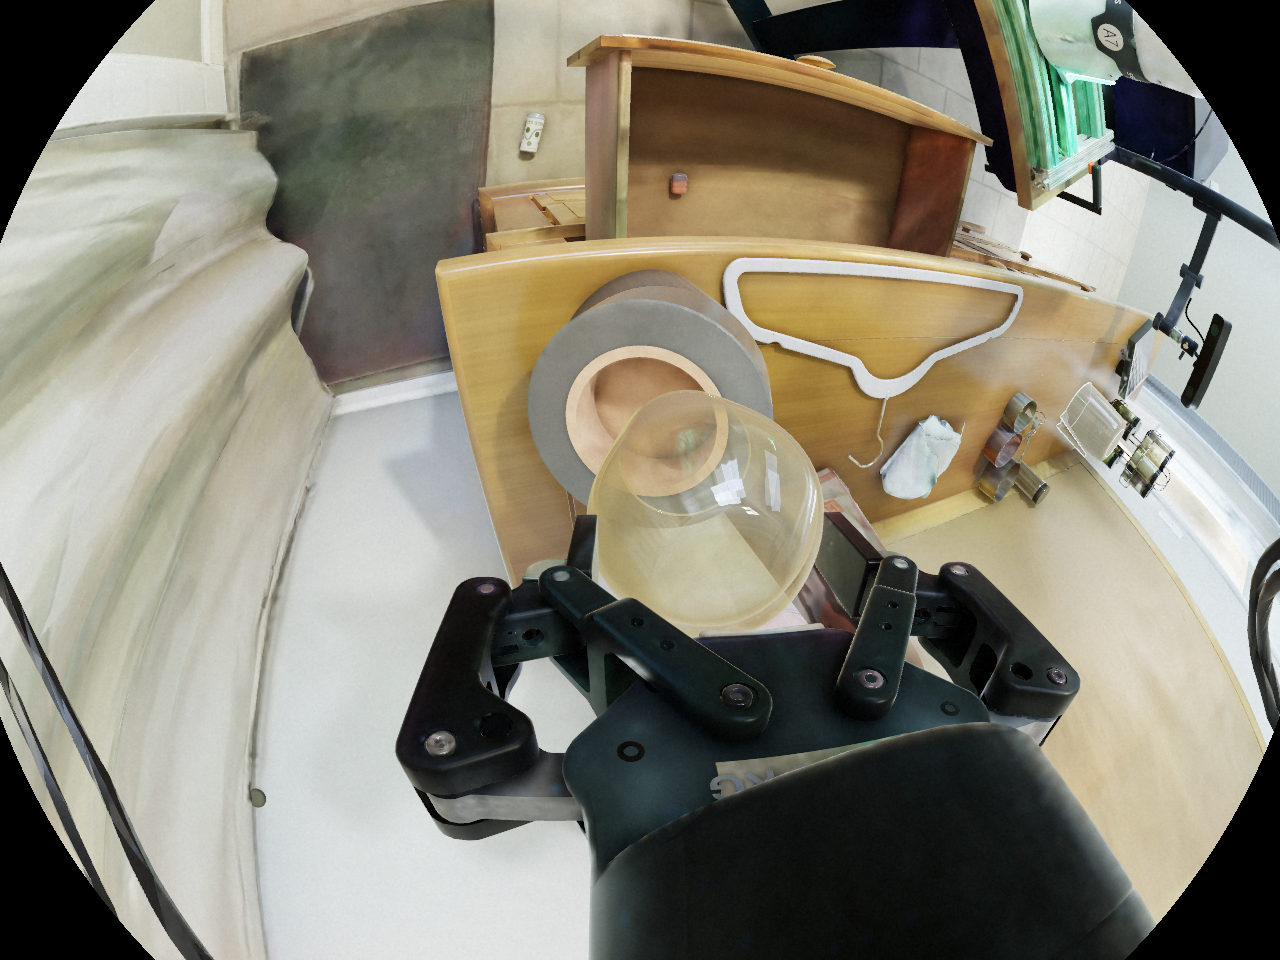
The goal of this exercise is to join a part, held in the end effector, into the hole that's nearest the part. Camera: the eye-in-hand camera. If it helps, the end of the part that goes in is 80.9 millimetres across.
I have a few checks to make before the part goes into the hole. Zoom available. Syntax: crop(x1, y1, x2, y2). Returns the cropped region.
crop(510, 250, 980, 720)
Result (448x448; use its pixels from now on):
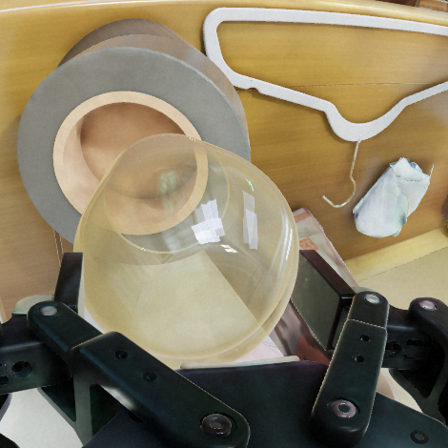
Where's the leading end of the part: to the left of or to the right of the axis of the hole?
right
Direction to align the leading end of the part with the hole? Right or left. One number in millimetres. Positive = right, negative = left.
-26.3
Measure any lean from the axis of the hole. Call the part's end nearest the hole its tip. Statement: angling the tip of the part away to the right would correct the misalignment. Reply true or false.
true
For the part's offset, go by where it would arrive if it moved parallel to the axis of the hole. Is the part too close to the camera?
Yes.
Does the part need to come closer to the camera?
No.
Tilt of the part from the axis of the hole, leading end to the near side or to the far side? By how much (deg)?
far side, 12 deg
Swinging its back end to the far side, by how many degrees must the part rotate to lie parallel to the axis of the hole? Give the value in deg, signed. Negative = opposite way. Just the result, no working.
12
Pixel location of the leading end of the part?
(166, 195)
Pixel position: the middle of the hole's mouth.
(128, 168)
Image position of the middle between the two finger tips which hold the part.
(188, 261)
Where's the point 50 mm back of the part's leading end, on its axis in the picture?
(180, 236)
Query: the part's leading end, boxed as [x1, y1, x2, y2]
[102, 132, 229, 253]
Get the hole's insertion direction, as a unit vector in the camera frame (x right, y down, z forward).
[0.21, -0.52, 0.83]
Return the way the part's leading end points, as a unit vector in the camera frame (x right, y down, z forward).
[-0.03, -0.40, 0.92]
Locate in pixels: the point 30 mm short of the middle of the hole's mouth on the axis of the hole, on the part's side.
(117, 190)
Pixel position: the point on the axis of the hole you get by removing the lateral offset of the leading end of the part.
(115, 194)
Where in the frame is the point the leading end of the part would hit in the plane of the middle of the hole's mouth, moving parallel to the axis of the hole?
(174, 168)
